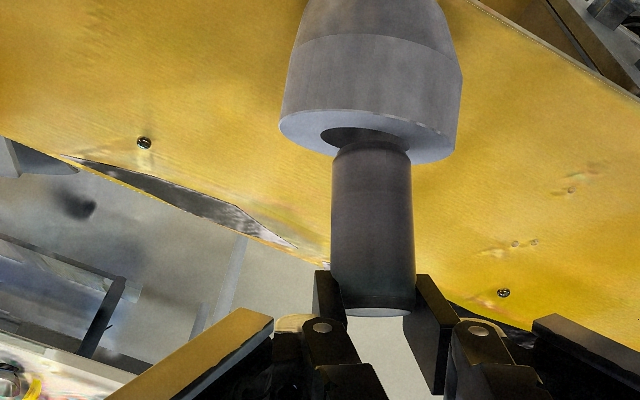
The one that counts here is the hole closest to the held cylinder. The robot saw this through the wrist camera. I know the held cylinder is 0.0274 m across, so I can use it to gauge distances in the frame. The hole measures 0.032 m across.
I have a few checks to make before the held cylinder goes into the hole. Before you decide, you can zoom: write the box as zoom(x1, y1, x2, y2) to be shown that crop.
zoom(250, 70, 510, 330)
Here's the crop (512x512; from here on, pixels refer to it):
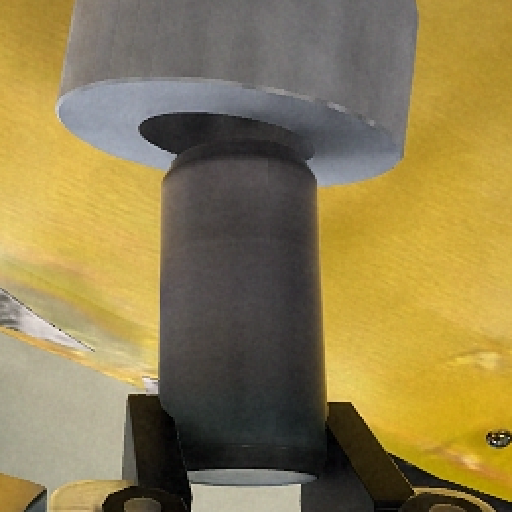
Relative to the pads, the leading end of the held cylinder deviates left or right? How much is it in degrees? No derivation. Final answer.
0 degrees
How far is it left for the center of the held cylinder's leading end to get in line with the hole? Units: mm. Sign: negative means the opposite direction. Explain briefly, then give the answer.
Leading end at (238, 167), hole at (225, 141)
Gap along the axis ≈ 5.0 mm
Pushed straight in, it lands at (241, 140)
Its miss has a component of 15.7 px right
Scale that way ≈ 5.6 px/mm
Offset = 15.7 / 5.6 = 2.8 mm
Final answer: 2.8
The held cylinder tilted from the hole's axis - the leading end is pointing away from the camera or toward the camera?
Away
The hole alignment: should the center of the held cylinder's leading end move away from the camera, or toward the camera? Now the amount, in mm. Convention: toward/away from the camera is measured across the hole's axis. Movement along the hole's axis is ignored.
Away, 2.4 mm
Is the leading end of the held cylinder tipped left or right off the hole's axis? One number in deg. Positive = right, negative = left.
-8
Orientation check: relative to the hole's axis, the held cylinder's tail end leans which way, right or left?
Right
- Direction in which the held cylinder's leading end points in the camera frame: [0.02, -0.94, 0.33]
